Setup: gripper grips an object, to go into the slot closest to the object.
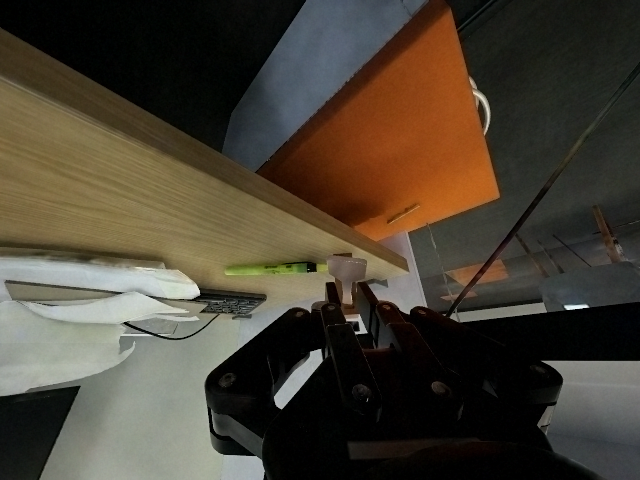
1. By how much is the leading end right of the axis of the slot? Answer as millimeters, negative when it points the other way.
-2

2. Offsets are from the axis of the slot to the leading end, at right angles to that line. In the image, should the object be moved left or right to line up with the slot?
Right

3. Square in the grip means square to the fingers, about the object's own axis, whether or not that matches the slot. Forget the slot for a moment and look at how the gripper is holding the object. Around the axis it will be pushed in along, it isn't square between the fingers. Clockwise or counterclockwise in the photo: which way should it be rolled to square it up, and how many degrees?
counterclockwise, 11 degrees

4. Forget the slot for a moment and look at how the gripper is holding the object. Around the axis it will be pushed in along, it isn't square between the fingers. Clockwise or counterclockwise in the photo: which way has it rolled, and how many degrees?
clockwise, 11 degrees

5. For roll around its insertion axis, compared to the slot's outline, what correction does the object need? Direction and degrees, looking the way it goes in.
Counterclockwise 12°

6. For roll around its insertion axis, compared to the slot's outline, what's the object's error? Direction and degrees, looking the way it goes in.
Clockwise 12°

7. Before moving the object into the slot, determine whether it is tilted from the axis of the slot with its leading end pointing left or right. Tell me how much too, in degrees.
0°

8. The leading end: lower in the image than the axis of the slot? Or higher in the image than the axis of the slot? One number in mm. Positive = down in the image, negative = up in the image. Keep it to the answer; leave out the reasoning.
-4

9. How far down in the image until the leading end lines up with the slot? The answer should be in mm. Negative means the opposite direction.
+4

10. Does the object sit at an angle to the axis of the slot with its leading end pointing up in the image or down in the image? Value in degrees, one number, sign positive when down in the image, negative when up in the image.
-1
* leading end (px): (347, 302)
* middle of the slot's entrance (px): (349, 307)
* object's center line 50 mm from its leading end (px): (347, 294)
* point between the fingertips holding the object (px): (345, 292)
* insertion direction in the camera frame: [0.13, 0.45, 0.88]
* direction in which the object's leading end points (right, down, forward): [0.12, 0.43, 0.89]

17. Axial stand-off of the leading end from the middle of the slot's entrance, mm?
Can't tell exactly when looking along the axis: about 1 to 29 mm. A side view would settle it.
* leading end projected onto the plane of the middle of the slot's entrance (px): (347, 303)
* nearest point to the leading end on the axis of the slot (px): (349, 306)
